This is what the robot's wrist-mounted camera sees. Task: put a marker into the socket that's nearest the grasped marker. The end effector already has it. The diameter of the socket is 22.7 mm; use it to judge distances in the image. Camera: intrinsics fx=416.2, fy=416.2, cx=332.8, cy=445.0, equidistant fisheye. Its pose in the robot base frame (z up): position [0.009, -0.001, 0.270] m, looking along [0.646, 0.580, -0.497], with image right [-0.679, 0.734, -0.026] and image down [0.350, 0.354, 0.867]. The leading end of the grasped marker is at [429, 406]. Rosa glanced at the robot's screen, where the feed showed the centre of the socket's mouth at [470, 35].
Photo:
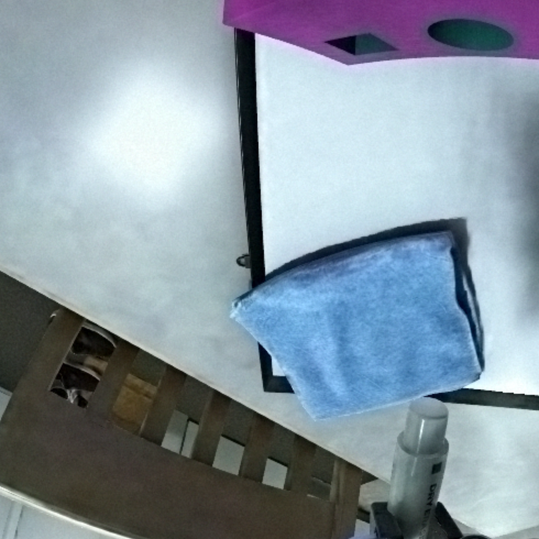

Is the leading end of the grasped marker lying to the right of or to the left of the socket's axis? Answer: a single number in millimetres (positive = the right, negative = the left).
-0.2
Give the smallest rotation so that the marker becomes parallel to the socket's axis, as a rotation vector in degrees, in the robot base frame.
[2, -2, -2]
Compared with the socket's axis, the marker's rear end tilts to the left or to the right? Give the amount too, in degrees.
right, 0.9°
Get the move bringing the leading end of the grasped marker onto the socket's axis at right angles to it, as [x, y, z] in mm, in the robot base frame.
[-0.1, 0.3, -0.1]
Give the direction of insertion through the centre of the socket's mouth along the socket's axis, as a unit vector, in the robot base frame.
[-0.68, -0.59, -0.44]
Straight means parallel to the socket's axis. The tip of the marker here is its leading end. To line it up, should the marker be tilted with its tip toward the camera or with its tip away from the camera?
Tilt it 3.2° with its tip away from the camera.
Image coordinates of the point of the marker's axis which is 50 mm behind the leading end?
[409, 515]
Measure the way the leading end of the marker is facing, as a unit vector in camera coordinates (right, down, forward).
[0.01, -0.80, -0.60]
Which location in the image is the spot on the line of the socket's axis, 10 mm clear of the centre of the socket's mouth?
[469, 66]
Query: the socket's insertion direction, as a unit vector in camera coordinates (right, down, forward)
[0.04, -0.83, -0.56]
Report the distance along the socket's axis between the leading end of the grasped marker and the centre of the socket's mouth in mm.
113.0 mm
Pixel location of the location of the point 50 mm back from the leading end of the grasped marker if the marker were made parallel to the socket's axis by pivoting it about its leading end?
[406, 520]
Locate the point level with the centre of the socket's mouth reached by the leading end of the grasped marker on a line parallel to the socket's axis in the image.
[469, 35]
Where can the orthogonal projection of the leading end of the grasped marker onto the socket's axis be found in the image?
[429, 406]
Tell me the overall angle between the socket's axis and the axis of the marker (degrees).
3.3°
